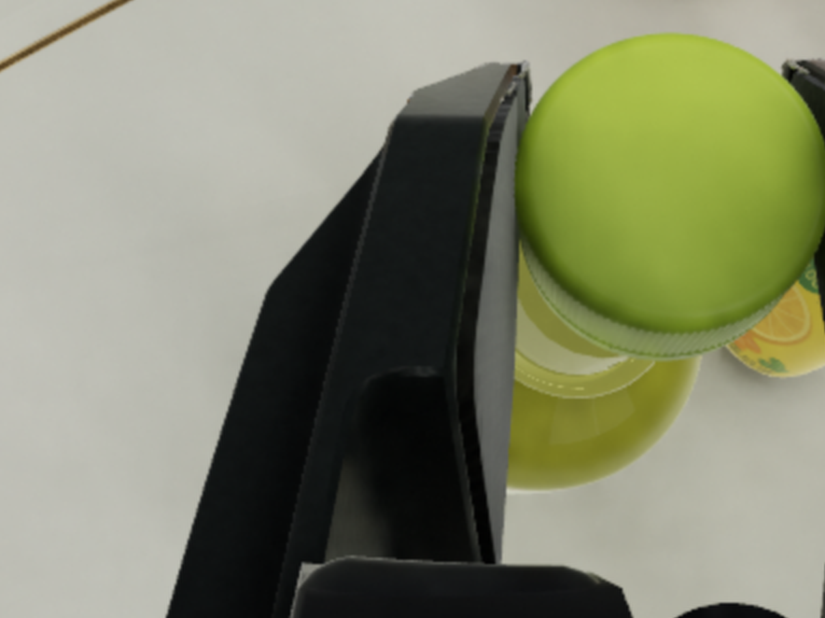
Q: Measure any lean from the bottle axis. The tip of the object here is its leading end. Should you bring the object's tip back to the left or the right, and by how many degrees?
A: The left, 13°
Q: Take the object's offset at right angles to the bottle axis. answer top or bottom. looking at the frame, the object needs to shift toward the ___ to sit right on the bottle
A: top
